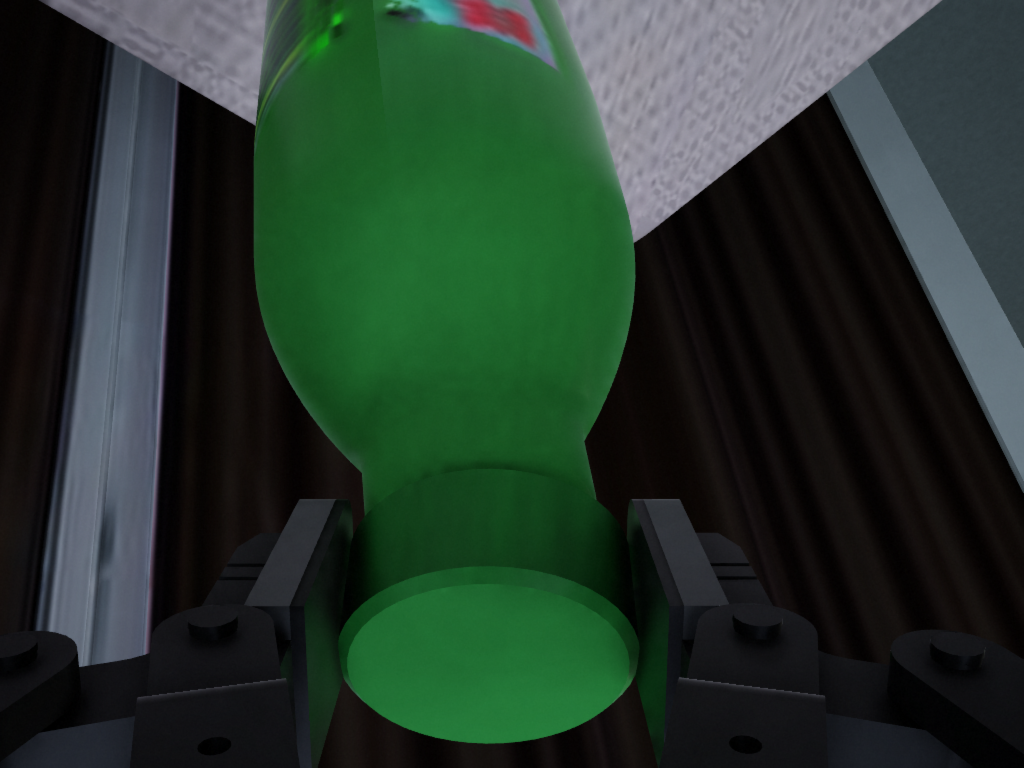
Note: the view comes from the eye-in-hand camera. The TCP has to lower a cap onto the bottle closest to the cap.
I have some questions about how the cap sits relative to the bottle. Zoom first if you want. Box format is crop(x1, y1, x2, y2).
crop(240, 278, 730, 768)
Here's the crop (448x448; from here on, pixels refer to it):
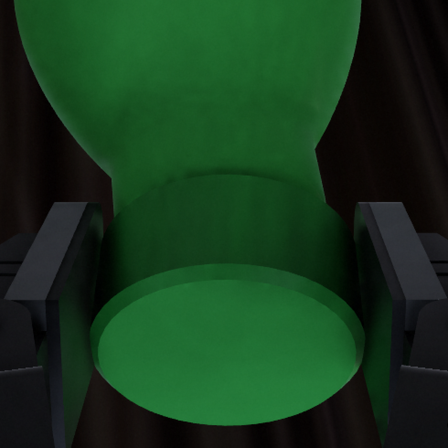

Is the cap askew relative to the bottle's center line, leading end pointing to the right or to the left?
Right

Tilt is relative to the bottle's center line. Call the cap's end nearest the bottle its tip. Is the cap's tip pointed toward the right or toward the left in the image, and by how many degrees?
Toward the right, 7°

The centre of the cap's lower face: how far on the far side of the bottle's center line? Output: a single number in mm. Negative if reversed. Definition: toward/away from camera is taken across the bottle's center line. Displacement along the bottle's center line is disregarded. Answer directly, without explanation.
0.3

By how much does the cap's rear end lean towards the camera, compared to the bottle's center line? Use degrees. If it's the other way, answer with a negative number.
10

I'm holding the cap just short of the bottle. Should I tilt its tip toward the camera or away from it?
Toward the camera.

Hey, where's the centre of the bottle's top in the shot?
(223, 233)

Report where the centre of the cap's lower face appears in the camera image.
(228, 261)

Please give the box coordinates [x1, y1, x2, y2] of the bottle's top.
[118, 174, 325, 283]

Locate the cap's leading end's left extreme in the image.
(101, 268)

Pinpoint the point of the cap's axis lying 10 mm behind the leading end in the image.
(227, 315)

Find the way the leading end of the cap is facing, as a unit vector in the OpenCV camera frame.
[0.00, -0.68, 0.74]

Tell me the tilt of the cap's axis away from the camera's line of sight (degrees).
52 degrees

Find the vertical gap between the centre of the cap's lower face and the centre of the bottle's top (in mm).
5.1 mm

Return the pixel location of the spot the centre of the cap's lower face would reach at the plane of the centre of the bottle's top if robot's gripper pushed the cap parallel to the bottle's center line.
(224, 234)
